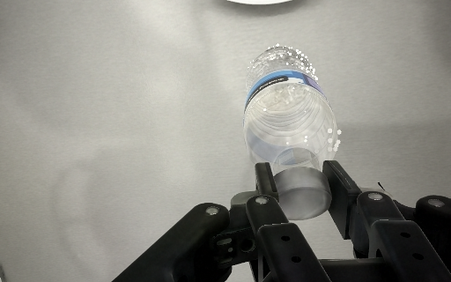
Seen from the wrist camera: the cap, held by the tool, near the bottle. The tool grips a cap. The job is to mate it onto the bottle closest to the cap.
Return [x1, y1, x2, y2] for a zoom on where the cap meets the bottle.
[240, 130, 350, 240]
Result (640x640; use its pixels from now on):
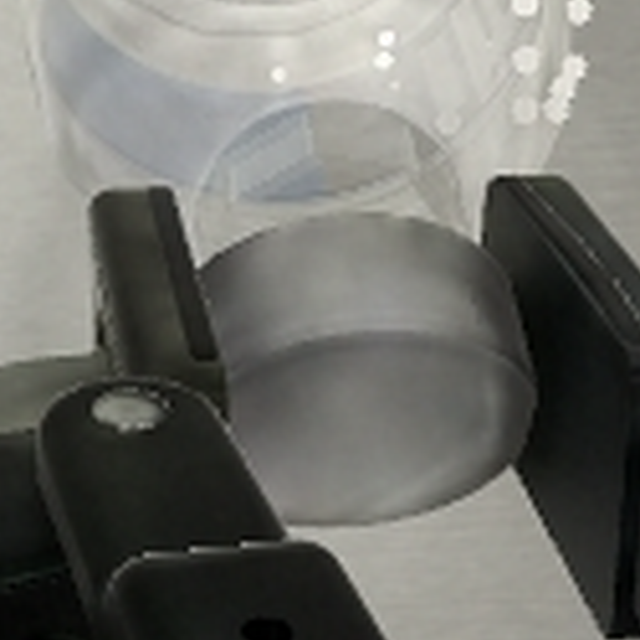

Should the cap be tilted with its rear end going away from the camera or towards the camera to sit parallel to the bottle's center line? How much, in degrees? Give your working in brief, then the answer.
Leading end at (333, 317)
10 mm back along its center line: (353, 418)
If it were straight, that would be at (346, 387)
The difference has a component of 36.5 px away from the camera
At about 10.23 px/mm, that's 36.5 / 10.23 = 3.6 mm
Its rear end leans asin(3.6 / 10) = 21° that way, so its leading end points towards the camera
Answer: 21° towards

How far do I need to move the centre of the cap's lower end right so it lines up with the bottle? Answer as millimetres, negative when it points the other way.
+1.2
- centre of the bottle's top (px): (338, 269)
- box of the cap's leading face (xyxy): [159, 206, 511, 415]
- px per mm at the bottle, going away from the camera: 9.5
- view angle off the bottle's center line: 33°
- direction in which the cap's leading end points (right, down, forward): [-0.01, -0.73, 0.69]
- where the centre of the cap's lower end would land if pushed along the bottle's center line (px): (321, 251)
